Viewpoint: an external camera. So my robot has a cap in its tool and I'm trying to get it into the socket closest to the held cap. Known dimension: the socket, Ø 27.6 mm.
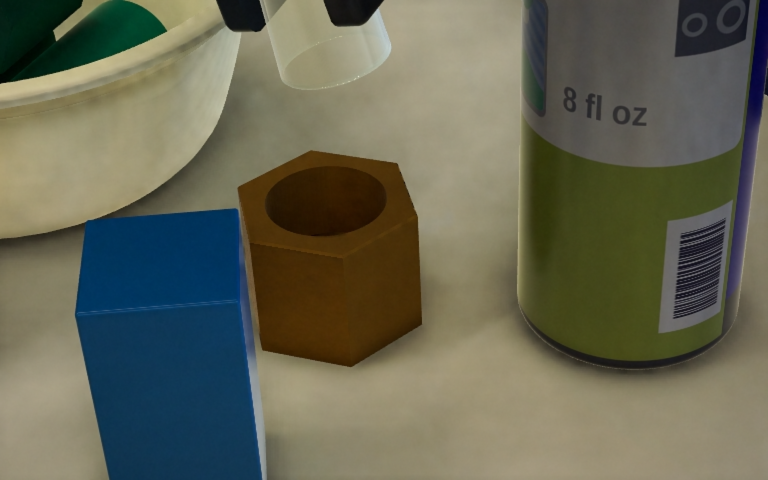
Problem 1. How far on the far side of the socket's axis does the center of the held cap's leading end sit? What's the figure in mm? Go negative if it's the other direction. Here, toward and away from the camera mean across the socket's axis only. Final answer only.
1
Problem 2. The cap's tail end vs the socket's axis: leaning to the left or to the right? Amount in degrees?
Left, 11.7°
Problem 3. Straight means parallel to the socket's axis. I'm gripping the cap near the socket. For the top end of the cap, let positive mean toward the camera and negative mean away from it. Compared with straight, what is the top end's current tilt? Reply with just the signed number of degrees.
-5.0
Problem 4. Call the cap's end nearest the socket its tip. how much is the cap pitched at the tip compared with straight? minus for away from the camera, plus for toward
+5.0°
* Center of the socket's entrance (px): (325, 200)
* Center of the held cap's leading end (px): (335, 61)
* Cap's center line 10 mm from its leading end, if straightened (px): (332, 19)
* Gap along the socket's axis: 35 mm
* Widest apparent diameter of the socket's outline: 122 px
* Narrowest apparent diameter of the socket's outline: 69 px
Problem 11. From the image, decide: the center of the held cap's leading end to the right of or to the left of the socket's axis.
Right
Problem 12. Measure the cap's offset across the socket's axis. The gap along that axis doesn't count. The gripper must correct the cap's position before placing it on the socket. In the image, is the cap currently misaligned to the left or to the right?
To the right
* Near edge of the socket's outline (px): (328, 236)
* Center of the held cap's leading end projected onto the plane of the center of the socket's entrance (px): (345, 194)
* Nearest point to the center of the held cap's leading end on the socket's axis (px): (314, 66)
